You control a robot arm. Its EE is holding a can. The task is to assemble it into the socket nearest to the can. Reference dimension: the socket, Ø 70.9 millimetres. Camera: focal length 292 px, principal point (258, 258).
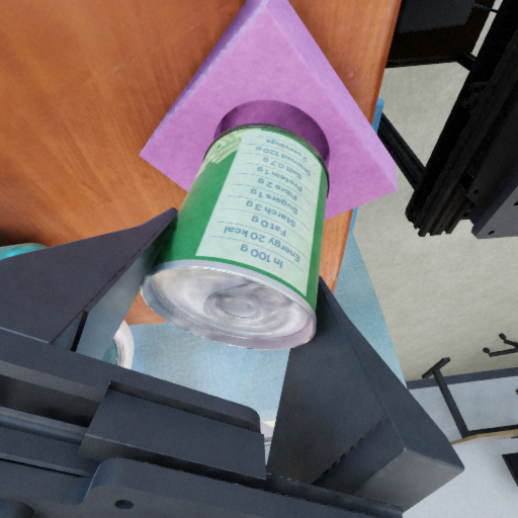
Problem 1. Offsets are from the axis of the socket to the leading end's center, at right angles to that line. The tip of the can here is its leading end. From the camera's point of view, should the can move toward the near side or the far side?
Toward the far side.
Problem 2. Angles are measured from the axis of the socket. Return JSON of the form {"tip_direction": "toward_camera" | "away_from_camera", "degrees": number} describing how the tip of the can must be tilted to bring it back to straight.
{"tip_direction": "toward_camera", "degrees": 2}
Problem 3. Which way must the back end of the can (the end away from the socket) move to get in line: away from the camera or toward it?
Away from the camera
